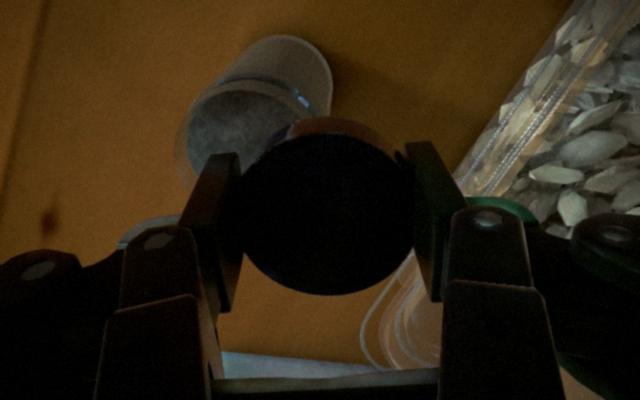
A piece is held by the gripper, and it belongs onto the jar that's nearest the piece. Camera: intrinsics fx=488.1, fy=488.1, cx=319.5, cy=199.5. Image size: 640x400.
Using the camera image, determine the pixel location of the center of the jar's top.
(251, 151)

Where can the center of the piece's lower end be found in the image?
(327, 198)

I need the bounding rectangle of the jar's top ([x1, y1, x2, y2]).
[187, 88, 315, 208]

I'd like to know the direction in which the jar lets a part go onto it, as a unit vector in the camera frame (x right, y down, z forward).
[0.05, -0.44, 0.89]

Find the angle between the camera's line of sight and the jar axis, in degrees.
23

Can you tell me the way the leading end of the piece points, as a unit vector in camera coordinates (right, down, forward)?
[0.05, -0.47, 0.88]

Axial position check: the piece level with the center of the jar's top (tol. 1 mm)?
No

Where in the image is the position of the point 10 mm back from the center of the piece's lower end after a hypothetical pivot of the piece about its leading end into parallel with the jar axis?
(325, 216)

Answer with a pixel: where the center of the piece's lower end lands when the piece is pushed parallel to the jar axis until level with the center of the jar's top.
(328, 175)

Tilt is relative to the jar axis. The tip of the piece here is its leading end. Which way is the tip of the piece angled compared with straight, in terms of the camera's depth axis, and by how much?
Toward the camera, 2°

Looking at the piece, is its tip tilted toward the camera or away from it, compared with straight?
toward

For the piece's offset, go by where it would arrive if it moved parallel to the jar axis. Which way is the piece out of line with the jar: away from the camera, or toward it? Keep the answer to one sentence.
It is out of line away from the camera.
